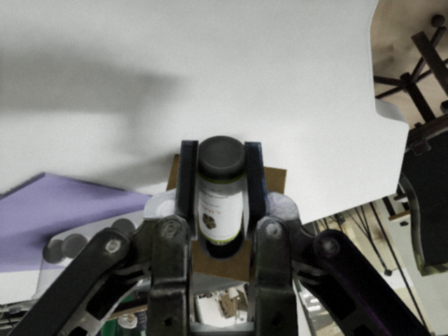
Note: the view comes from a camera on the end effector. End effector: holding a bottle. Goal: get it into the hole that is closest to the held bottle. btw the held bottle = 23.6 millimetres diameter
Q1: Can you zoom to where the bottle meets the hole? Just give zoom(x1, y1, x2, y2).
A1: zoom(150, 140, 320, 310)
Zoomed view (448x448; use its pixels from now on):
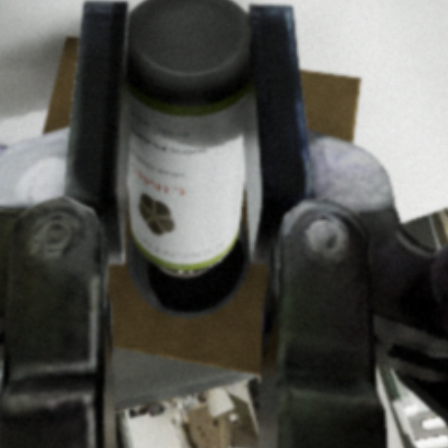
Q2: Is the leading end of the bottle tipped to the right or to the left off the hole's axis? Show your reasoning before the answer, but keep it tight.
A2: Leading end at (184, 245)
50 mm back along its center line: (187, 108)
If it were straight, that would be at (157, 203)
The difference has a component of 26.7 px to the right
At about 5.63 px/mm, that's 26.7 / 5.63 = 4.7 mm
Its back end leans asin(4.7 / 50) = 5° that way, so its leading end points to the left
Answer: Left
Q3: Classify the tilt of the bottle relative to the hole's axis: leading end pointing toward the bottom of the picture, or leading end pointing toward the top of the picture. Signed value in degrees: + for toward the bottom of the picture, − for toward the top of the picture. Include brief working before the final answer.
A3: Leading end at (184, 245)
50 mm back along its center line: (187, 108)
If it were straight, that would be at (157, 203)
The difference has a component of 99.3 px toward the top of the picture
At about 5.51 px/mm, that's 99.3 / 5.51 = 18.0 mm
Its back end leans asin(18.0 / 50) = 21° that way, so its leading end points toward the bottom of the picture
Answer: 21
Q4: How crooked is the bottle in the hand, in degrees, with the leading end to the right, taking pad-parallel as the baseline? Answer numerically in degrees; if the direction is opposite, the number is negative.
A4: 0
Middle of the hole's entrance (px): (188, 253)
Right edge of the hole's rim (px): (244, 253)
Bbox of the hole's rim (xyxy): [132, 197, 244, 312]
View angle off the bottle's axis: 29°
